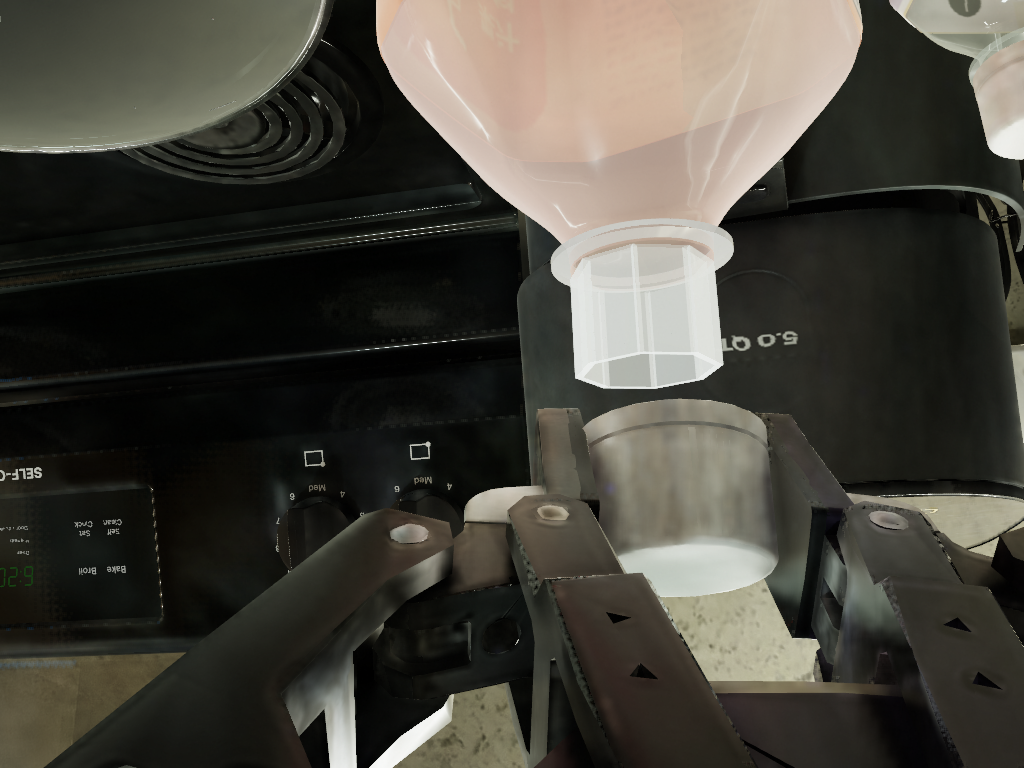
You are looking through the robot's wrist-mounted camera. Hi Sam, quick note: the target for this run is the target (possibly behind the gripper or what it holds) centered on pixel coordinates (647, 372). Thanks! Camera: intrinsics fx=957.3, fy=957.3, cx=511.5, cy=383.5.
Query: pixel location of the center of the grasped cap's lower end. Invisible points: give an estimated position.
[669, 438]
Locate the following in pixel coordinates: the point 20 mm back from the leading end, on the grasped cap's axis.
[678, 552]
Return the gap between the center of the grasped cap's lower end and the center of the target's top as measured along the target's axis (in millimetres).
14 mm
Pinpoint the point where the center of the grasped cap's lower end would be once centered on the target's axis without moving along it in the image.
[653, 448]
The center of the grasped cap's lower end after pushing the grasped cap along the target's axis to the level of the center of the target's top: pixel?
[662, 358]
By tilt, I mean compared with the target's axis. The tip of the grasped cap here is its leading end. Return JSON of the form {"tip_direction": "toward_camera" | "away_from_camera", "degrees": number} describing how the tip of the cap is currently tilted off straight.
{"tip_direction": "away_from_camera", "degrees": 13}
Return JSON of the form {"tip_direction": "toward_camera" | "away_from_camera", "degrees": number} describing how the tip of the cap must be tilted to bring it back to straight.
{"tip_direction": "toward_camera", "degrees": 13}
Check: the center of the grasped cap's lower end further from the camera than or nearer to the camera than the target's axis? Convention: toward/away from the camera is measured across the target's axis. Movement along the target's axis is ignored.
nearer
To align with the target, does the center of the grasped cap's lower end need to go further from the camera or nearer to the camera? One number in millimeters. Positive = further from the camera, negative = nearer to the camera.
8
